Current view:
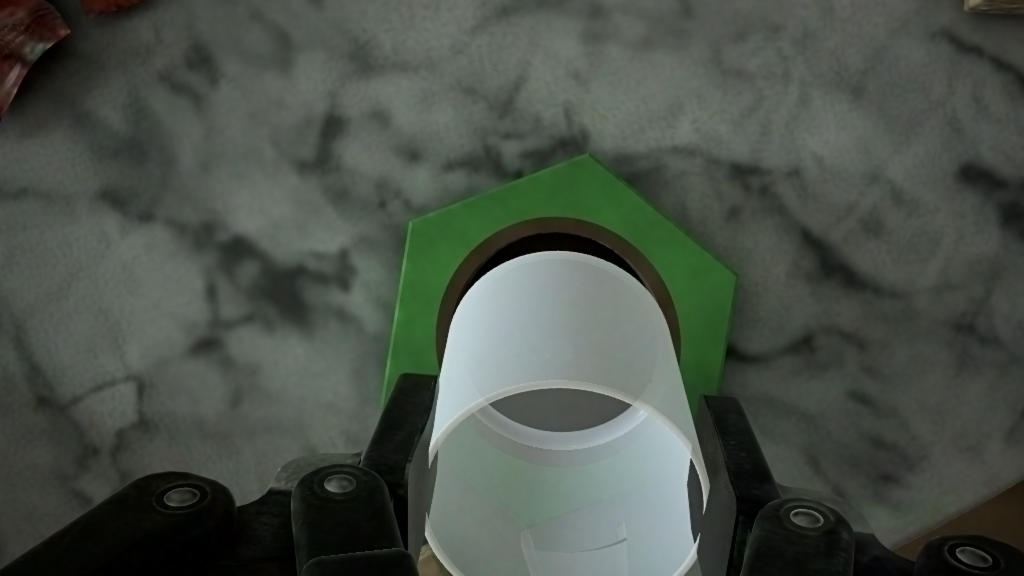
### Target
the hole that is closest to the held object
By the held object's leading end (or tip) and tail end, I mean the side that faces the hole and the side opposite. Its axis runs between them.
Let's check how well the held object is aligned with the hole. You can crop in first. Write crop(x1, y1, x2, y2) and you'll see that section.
crop(330, 66, 840, 576)
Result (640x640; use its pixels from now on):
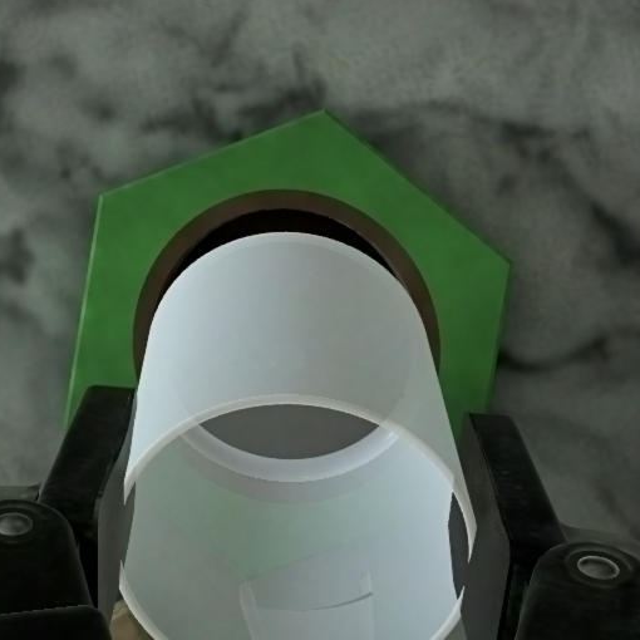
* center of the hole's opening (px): (285, 347)
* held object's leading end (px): (287, 355)
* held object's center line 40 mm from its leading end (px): (288, 512)
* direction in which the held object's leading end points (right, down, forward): [0.04, -0.46, 0.89]
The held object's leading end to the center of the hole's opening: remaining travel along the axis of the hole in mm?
Hard to tell from nearly end-on: roughly 0 to 22 mm. A side view would settle it.
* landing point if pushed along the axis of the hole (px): (287, 347)
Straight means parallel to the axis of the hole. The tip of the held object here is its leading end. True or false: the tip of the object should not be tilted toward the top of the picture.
True
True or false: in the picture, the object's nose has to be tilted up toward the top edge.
False
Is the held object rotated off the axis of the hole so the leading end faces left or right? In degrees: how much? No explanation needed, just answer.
left, 0.2°
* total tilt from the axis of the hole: 24.9°
